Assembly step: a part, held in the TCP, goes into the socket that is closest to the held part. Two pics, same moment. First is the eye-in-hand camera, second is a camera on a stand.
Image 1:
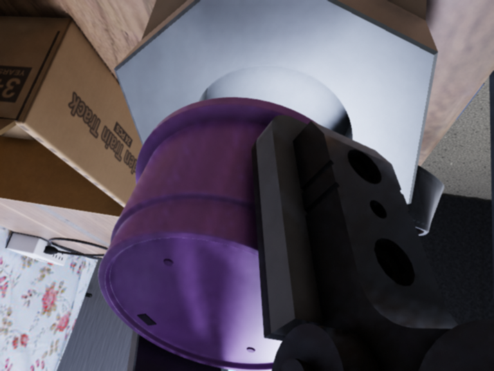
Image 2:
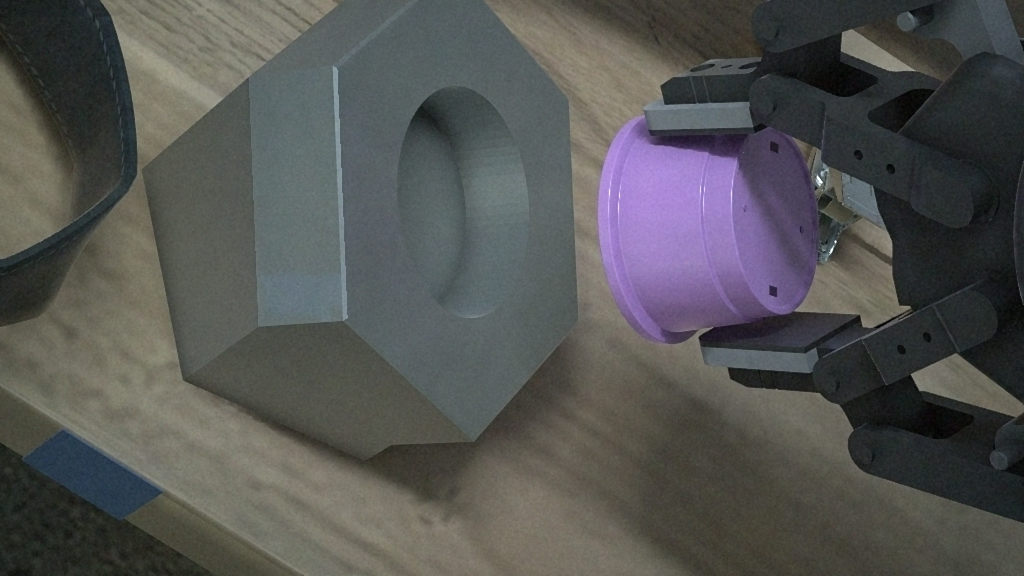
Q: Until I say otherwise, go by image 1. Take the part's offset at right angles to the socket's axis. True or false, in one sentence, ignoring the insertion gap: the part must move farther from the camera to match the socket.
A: True, it must move farther from the camera.

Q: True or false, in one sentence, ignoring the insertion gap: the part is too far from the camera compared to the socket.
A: False, it is not too far from the camera.

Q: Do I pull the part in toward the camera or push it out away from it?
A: Push it out away from the camera, 16 mm.
